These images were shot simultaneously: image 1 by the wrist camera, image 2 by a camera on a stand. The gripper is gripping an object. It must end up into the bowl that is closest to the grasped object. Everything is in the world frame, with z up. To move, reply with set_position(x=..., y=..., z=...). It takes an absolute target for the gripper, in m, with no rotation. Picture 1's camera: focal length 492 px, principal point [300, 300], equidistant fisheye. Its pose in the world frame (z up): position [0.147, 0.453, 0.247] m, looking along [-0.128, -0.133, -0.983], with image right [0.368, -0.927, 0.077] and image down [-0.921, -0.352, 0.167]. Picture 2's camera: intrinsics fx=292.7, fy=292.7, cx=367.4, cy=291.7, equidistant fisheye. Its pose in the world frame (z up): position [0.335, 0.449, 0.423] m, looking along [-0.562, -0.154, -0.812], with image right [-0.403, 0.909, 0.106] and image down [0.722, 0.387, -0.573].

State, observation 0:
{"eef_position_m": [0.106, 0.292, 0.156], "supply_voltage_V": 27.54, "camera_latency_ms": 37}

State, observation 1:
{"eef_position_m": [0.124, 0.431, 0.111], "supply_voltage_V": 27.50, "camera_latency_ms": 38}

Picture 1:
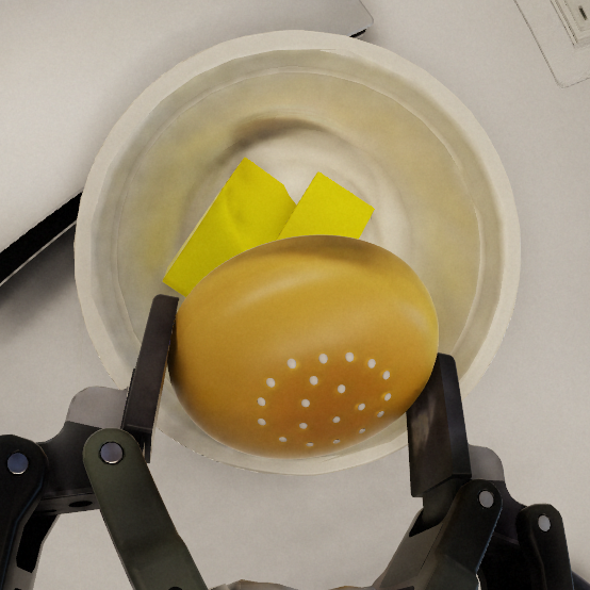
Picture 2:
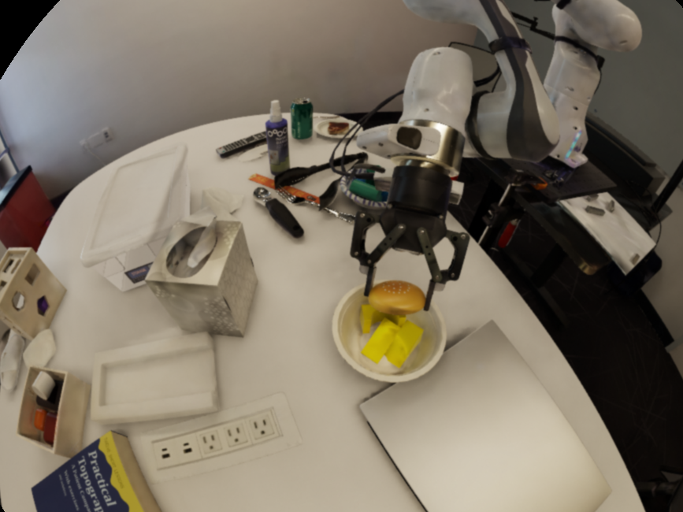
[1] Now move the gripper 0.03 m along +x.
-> set_position(x=0.154, y=0.431, z=0.111)
